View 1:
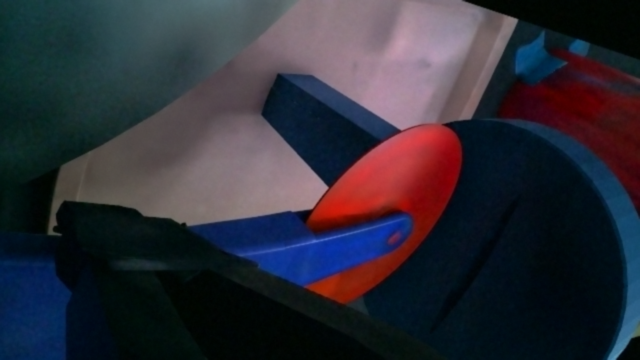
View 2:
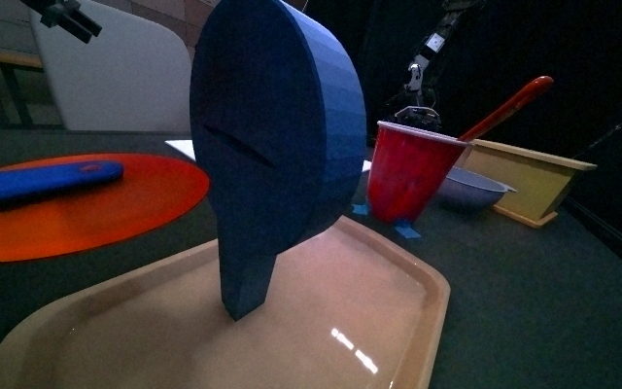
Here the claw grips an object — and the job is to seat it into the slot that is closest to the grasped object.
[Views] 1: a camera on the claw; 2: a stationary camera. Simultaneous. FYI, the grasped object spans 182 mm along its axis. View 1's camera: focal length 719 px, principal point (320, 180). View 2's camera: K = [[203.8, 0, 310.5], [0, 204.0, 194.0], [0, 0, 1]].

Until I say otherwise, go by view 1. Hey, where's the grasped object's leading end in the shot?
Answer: (441, 213)
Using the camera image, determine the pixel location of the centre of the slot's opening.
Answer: (473, 267)
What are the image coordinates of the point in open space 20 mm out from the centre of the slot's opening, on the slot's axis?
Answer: (437, 280)
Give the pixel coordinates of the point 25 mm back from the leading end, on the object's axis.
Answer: (389, 219)
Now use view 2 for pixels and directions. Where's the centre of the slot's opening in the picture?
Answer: (232, 142)
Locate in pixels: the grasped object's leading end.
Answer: (203, 171)
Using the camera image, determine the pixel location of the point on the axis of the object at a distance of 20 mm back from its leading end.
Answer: (140, 181)
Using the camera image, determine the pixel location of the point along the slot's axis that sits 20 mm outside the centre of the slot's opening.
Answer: (168, 143)
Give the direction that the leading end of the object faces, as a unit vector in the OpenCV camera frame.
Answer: [0.70, -0.24, 0.68]
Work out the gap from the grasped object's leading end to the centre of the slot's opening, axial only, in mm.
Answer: 6.8 mm
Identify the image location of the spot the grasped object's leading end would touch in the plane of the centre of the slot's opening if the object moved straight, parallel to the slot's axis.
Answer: (220, 169)
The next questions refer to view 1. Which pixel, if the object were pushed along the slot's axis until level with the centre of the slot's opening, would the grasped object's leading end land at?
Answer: (452, 210)
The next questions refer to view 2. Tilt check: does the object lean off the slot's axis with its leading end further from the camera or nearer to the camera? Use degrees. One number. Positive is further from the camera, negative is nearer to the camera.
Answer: -2
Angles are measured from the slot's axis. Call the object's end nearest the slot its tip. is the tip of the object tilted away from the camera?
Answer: no
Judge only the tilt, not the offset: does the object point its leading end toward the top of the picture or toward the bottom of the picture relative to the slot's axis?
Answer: up
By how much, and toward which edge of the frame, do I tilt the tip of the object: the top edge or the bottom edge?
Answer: 3° toward the bottom edge
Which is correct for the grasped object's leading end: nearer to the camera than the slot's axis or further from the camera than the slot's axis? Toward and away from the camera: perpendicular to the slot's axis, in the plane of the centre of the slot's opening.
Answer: further
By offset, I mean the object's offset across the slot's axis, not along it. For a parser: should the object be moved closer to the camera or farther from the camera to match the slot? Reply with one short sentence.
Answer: It should be moved closer to the camera.
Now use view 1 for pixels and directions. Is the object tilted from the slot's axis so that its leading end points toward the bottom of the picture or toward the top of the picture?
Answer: down
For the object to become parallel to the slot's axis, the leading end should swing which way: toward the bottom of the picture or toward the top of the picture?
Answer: up
